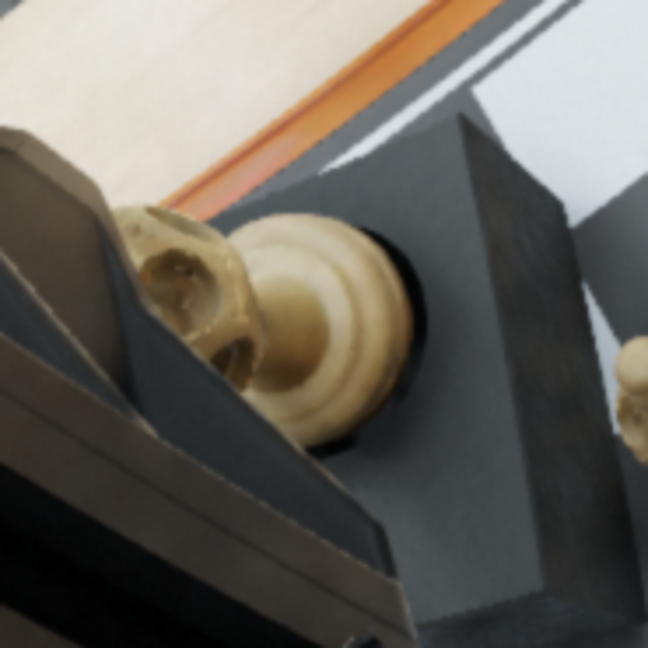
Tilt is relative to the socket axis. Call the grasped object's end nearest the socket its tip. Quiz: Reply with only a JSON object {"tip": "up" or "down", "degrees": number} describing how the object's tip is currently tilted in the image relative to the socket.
{"tip": "up", "degrees": 10}
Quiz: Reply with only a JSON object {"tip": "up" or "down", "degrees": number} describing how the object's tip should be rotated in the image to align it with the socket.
{"tip": "down", "degrees": 10}
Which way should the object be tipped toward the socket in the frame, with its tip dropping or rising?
dropping
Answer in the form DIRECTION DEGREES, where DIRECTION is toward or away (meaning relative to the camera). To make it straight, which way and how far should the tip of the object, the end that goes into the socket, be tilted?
toward 13
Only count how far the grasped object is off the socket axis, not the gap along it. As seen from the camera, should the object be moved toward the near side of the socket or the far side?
far
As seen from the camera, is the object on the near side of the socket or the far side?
near
